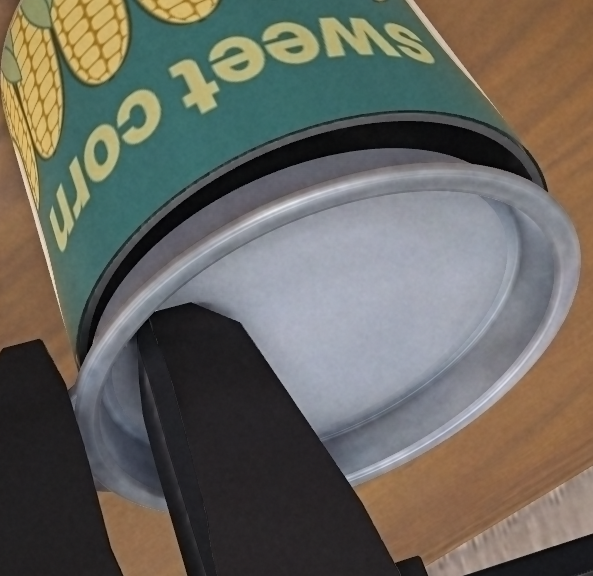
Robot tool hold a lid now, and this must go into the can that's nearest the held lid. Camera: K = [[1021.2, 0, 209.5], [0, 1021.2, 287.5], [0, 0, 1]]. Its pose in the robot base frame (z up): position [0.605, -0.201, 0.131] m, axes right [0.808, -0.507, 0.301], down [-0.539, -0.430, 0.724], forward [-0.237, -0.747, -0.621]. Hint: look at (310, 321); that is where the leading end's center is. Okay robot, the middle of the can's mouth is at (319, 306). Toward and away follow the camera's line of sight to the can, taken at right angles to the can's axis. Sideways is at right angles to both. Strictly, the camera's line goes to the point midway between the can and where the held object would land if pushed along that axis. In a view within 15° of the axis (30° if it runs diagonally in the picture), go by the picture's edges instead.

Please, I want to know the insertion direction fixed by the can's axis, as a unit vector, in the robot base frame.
[0.00, 0.00, -1.00]
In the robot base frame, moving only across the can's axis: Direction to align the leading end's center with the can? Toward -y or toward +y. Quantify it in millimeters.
0.0 mm
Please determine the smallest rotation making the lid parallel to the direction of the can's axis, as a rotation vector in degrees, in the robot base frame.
[-1, 0, 0]
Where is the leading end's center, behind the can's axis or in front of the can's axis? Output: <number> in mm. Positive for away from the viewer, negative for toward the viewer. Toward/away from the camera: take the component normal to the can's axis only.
0.4
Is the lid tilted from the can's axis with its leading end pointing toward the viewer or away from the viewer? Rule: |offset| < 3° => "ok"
ok
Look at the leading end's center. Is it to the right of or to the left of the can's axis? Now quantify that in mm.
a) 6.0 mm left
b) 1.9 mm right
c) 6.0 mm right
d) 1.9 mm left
d
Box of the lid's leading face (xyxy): [89, 145, 520, 453]
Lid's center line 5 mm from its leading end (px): (324, 350)
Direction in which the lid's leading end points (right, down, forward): [-0.30, -0.73, 0.61]
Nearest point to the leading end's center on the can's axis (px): (322, 312)
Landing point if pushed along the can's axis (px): (306, 314)
